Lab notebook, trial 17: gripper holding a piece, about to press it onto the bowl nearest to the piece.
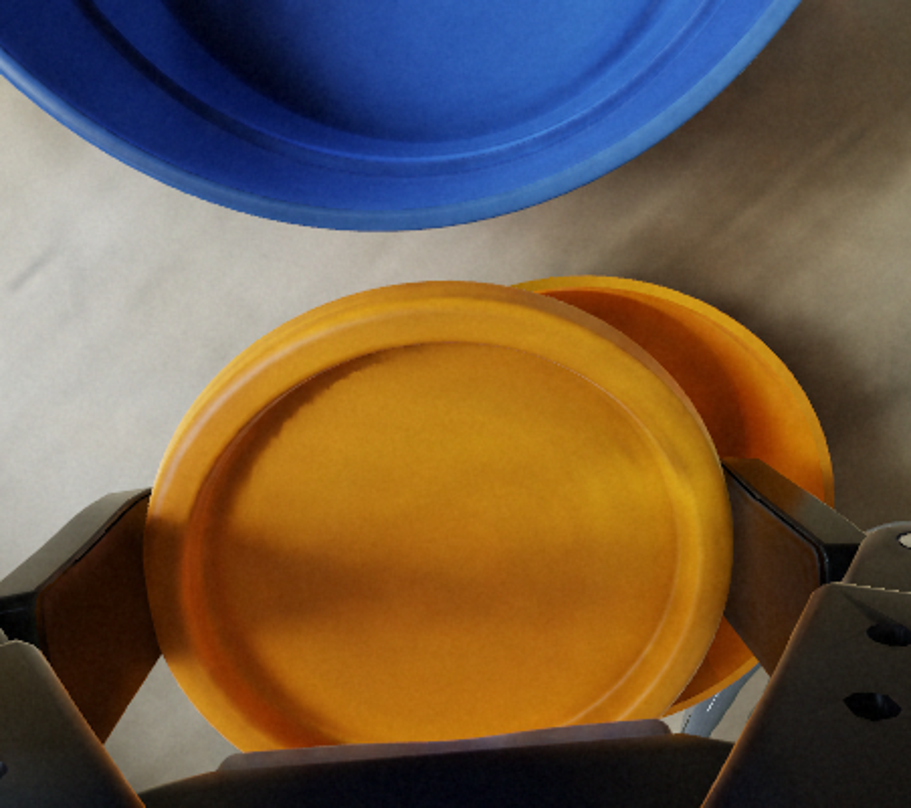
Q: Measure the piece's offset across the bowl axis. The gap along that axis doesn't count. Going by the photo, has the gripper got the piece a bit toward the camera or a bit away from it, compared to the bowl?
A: A bit away from the camera, 1.2 mm.
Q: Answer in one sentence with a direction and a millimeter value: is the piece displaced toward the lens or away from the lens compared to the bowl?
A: It is displaced 1.2 mm away from the lens.
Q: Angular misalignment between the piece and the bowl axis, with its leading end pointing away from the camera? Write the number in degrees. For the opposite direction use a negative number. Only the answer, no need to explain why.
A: -1
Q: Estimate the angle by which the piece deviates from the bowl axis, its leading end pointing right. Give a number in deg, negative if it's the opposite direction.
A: -6
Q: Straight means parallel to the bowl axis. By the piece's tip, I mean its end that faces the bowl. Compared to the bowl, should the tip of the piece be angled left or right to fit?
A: Right.
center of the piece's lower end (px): (447, 560)
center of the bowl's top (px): (577, 524)
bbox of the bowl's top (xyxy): [324, 277, 834, 731]
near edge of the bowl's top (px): (593, 270)
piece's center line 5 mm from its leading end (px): (448, 578)
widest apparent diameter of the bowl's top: 512 px
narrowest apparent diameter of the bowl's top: 453 px
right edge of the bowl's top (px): (831, 534)
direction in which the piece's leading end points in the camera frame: [-0.10, -0.33, 0.94]
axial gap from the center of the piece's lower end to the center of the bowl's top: 9.9 mm
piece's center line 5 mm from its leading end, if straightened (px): (444, 578)
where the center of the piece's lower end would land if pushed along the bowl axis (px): (453, 527)
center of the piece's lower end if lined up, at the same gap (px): (581, 557)
